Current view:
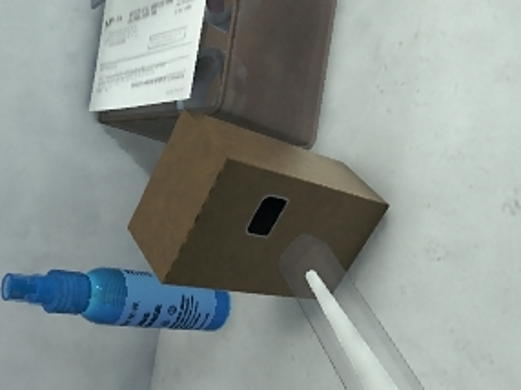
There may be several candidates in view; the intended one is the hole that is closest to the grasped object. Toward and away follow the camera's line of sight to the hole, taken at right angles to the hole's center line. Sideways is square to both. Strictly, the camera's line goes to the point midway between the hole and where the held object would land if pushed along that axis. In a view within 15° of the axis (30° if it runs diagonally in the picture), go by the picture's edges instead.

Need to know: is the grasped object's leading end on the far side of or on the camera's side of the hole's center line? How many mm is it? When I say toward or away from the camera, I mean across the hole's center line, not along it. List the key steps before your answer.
Leading end at (297, 248), hole at (266, 216)
Gap along the axis ≈ 32.4 mm
Pushed straight in, it lands at (257, 202)
Its miss has a component of 16.2 px towards the camera
Scale that way ≈ 1.7 px/mm
Offset = 16.2 / 1.7 = 9.5 mm
Answer: Camera's side, 9.5 mm

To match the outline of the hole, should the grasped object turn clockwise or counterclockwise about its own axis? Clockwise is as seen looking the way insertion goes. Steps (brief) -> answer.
Across its leading end, its midline runs from (286, 261) to (308, 235)
Matched to the hole, that would run from (289, 262) to (306, 234)
So it's rolled about 10° clockwise
Answer: Counterclockwise

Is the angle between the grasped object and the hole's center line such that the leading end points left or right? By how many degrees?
Right, 6°

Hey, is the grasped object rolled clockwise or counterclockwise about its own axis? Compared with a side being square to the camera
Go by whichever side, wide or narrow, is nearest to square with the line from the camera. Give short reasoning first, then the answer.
Across its leading end, its midline runs from (286, 261) to (308, 235)
Square to the camera, that would run from (282, 258) to (312, 239)
So it's rolled about 24° counterclockwise
Answer: Counterclockwise

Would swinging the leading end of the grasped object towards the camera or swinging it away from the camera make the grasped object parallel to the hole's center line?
Towards
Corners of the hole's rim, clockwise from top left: (265, 194), (288, 200), (267, 236), (244, 232)
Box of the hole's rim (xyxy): [244, 194, 288, 236]
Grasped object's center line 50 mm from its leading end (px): (351, 336)
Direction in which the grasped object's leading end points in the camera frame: [-0.38, -0.59, 0.71]
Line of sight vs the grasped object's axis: 42°
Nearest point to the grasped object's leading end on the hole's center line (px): (305, 262)
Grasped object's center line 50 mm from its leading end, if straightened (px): (373, 337)
